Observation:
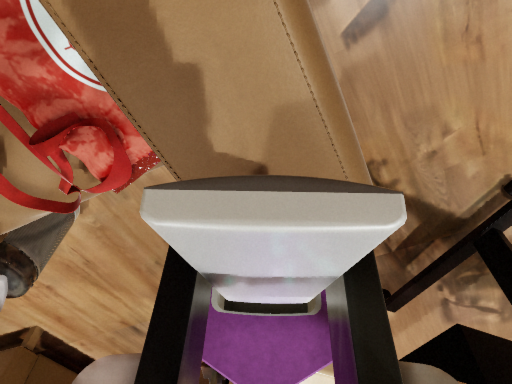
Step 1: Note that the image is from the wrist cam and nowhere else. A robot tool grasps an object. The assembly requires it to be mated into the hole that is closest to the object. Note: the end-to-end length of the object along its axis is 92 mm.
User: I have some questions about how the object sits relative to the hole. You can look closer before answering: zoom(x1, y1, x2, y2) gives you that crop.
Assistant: zoom(110, 50, 390, 330)
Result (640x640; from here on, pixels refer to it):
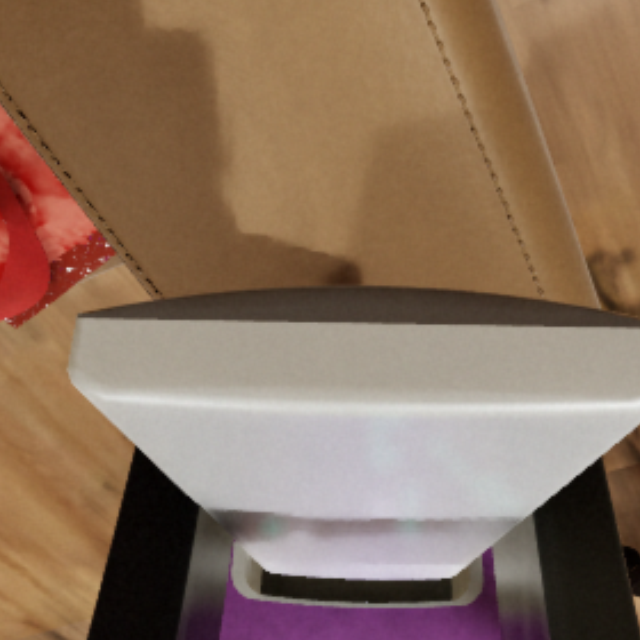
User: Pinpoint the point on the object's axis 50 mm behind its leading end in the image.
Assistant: (362, 495)
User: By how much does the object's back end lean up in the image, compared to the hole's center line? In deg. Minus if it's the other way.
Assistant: -2.9
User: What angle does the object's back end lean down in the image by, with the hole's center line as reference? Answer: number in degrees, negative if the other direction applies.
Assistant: 2.9
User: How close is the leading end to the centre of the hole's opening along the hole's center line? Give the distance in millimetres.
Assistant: Unclear from nearly end-on: roughly 0 to 11 mm. A side view would help.
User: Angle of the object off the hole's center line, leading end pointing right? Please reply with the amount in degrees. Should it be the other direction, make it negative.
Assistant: 0.4
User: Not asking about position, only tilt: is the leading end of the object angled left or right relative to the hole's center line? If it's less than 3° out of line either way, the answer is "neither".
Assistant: neither
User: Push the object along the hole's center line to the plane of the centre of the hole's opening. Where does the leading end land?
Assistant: (359, 560)
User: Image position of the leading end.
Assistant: (360, 554)
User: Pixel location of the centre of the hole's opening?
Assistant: (356, 563)
